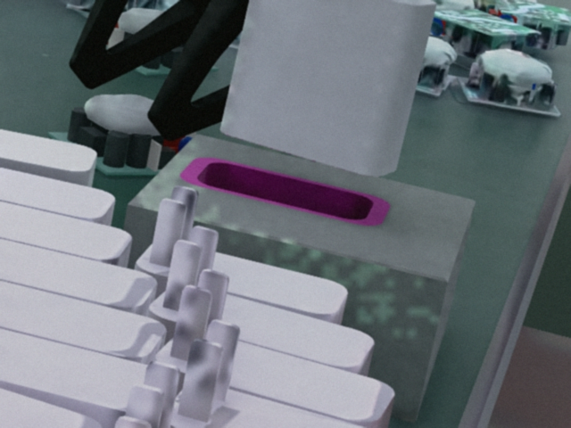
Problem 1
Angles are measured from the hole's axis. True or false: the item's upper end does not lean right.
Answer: false
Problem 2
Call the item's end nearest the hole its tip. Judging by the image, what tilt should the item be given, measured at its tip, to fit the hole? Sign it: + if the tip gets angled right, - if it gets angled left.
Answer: 2°
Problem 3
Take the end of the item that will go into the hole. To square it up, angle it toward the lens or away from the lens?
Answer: Away from the lens
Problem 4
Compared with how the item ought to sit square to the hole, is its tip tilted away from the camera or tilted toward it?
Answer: Toward it
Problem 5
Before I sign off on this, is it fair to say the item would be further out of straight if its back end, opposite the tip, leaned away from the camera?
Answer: Yes
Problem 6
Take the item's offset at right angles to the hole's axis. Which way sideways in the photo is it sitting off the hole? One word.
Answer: right
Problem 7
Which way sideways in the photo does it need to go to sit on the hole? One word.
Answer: left
